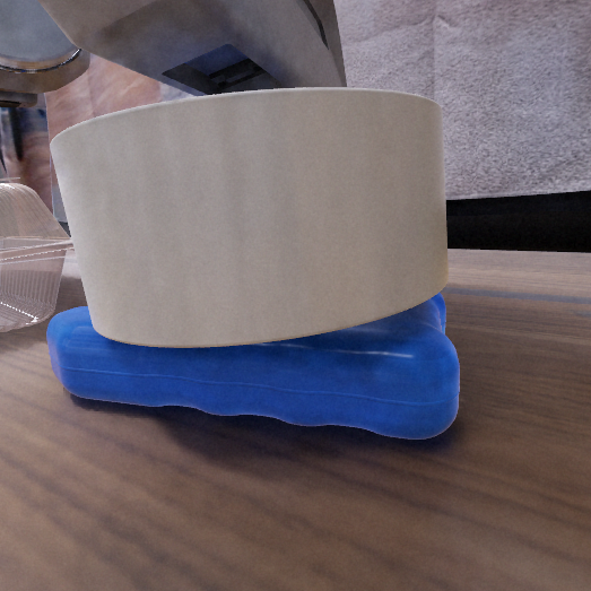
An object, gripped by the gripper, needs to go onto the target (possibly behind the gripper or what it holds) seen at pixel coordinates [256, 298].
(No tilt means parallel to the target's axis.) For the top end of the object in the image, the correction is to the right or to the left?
right
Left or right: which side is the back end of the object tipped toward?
Left
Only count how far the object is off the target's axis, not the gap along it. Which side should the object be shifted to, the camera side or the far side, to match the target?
The far side, 6 mm.
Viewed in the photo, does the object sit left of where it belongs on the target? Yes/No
No
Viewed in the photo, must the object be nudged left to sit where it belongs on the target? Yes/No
Yes
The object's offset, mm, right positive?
7 mm
